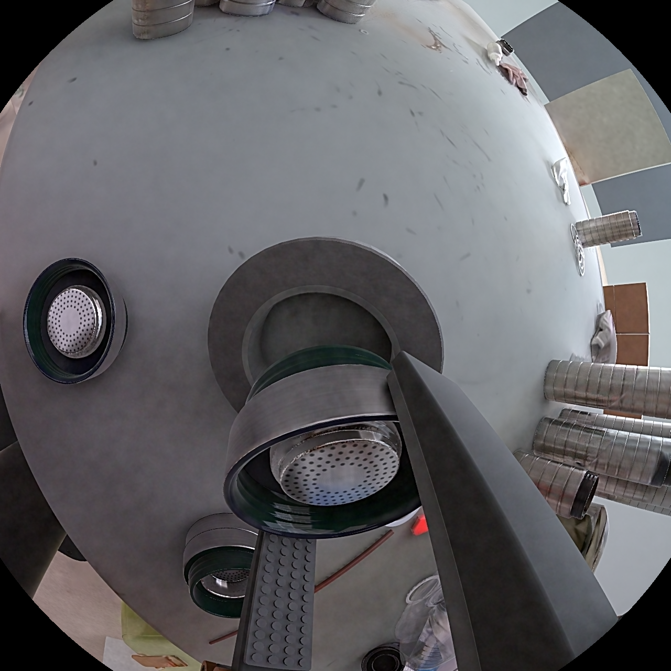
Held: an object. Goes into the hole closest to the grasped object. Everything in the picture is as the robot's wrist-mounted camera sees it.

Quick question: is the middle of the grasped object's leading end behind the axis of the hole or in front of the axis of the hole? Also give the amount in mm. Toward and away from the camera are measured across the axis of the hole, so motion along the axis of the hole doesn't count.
10 mm behind

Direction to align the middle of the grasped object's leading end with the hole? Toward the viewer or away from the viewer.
toward

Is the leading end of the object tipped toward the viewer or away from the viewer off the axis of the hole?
toward

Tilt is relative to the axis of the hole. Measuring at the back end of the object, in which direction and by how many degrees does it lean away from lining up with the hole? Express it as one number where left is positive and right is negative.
-17°

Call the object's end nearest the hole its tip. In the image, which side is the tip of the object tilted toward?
Left

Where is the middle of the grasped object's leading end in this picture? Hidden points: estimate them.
(326, 412)

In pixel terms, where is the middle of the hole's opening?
(318, 367)

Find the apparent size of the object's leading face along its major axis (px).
156

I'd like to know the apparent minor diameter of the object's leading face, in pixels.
113

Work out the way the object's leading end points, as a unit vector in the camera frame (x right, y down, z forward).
[-0.17, -0.47, 0.87]

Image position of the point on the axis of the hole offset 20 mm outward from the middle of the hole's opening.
(309, 394)

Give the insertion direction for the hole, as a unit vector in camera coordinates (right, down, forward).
[0.11, -0.36, 0.92]

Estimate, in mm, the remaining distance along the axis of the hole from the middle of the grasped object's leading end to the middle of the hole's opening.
15 mm

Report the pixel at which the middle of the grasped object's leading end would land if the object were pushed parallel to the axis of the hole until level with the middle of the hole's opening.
(331, 391)
